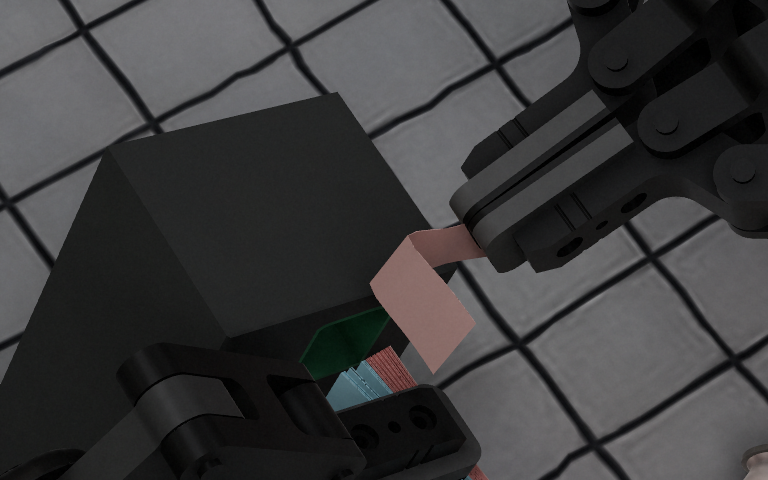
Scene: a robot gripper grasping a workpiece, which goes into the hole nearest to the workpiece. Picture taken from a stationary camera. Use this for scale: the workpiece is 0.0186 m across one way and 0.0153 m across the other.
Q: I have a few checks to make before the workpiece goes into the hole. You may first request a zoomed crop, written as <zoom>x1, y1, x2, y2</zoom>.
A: <zoom>210, 180, 470, 440</zoom>
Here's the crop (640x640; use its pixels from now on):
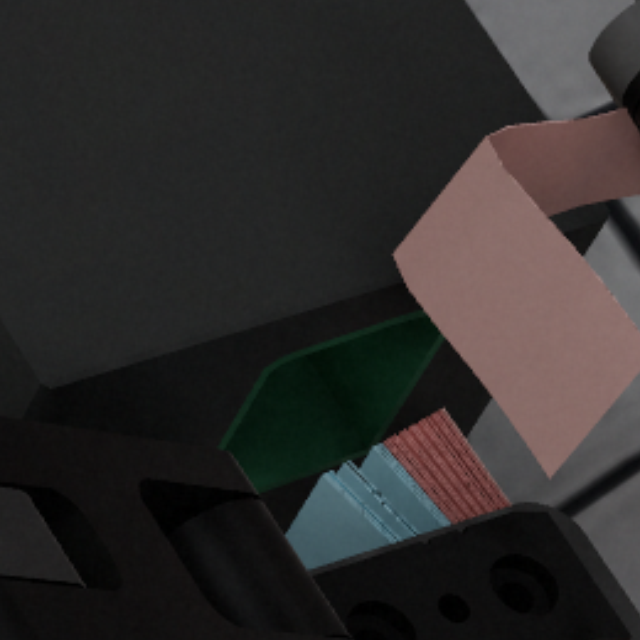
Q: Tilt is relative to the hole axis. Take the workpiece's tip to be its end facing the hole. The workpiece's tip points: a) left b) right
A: a
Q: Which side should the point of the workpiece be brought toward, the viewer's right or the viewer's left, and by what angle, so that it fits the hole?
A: The viewer's right, 9°
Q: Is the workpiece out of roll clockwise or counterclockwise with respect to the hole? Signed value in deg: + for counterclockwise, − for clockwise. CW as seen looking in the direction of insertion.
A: 0
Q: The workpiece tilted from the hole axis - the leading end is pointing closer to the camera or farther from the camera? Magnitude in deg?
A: 7 deg closer
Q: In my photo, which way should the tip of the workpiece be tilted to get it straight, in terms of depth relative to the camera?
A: Away from the camera
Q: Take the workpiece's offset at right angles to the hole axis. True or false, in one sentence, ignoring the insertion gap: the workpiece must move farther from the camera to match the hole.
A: True, it must move farther from the camera.
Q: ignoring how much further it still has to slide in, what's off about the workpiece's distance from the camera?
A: it's too close
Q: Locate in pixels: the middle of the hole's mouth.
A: (321, 410)
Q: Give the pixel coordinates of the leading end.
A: (347, 492)
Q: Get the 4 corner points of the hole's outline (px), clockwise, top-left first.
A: (276, 361), (458, 304), (363, 456), (185, 514)
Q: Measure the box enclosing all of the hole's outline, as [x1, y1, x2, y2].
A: [185, 304, 458, 514]
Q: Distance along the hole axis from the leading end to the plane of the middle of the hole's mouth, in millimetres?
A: 10 mm
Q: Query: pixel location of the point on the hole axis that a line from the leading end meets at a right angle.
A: (378, 497)
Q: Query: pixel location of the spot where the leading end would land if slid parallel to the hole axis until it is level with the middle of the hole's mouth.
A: (289, 404)
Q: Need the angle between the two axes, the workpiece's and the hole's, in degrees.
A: 11
